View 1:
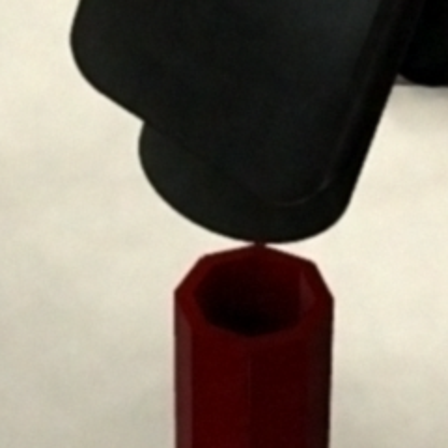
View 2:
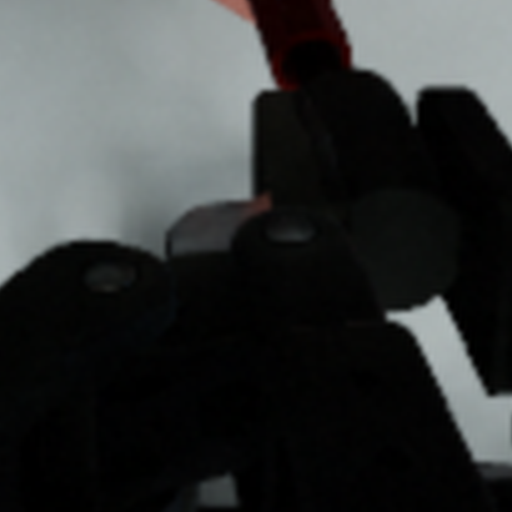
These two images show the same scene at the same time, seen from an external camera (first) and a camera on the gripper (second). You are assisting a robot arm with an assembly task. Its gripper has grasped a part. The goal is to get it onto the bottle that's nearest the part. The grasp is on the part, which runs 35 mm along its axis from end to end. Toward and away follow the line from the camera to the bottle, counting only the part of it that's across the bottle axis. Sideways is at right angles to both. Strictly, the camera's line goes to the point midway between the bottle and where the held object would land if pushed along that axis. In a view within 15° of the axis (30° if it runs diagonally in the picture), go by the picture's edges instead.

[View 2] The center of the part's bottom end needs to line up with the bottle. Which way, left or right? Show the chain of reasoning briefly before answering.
Leading end at (345, 122), bottle at (312, 64)
Gap along the axis ≈ 14.3 mm
Pushed straight on, it lands at (322, 63)
Its miss has a component of 10.2 px right
Scale that way ≈ 6.79 px/mm
Offset = 10.2 / 6.79 = 1.5 mm
Final answer: Left
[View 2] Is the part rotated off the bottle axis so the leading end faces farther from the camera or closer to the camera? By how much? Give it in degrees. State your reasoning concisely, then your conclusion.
If it were straight, the part would be seen about 41° from end-on
It's seen about 27° from end-on
Its back end leans 41 - 27 = 14° closer to the camera, so its leading end points farther from the camera
Final answer: 14° farther
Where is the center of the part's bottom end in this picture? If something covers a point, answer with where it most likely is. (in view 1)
(245, 167)
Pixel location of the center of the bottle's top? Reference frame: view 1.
(254, 295)
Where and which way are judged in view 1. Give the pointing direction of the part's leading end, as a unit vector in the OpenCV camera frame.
[-0.26, 0.71, 0.66]
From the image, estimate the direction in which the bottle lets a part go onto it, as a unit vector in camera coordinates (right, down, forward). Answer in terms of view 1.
[-0.03, 0.77, 0.64]
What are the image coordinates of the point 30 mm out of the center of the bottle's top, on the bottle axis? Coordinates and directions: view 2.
(362, 199)
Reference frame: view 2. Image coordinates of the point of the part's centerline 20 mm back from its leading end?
(371, 190)
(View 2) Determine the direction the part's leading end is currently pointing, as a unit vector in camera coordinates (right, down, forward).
[-0.02, -0.33, 0.95]
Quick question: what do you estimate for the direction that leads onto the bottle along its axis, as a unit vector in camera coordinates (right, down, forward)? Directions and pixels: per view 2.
[-0.11, -0.53, 0.84]
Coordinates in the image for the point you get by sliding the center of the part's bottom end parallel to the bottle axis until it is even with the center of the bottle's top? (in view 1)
(243, 306)
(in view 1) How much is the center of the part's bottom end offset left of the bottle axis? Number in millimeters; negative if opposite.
0.8
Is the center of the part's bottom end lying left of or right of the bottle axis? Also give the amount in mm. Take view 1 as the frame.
0.8 mm left
